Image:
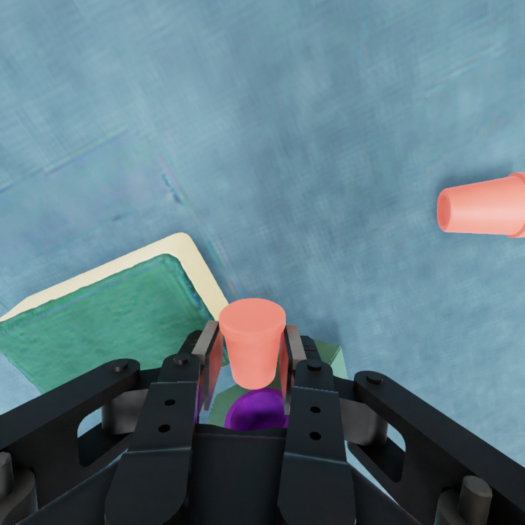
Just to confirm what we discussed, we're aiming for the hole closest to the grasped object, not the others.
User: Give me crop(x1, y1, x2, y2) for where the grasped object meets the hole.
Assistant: crop(160, 260, 390, 490)
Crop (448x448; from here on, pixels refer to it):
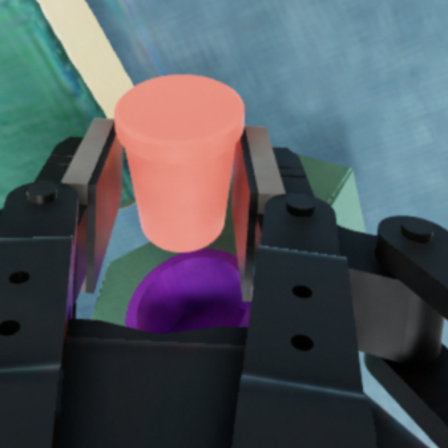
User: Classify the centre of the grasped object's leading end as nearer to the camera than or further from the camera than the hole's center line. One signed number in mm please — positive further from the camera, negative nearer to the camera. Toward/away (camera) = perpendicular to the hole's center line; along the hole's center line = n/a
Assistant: 10.7
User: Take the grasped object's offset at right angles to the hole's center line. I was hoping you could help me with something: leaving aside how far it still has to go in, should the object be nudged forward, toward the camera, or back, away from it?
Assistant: forward
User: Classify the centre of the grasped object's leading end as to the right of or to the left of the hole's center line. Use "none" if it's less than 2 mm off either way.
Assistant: Right
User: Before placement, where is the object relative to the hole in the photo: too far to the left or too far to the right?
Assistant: It's too far to the right.
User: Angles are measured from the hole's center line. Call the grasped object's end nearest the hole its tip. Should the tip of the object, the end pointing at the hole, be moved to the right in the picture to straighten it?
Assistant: Yes
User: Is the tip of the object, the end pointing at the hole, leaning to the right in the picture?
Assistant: No
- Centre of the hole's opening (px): (191, 304)
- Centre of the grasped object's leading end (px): (182, 223)
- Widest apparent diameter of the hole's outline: 118 px
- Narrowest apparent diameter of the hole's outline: 93 px
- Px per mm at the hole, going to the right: 4.3
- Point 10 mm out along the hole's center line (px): (180, 274)
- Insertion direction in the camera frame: [0.26, 0.87, 0.41]
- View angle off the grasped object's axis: 48°
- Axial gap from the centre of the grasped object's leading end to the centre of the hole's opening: 14.2 mm
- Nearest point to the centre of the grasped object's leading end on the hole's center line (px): (175, 262)
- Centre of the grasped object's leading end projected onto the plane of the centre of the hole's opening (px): (198, 263)
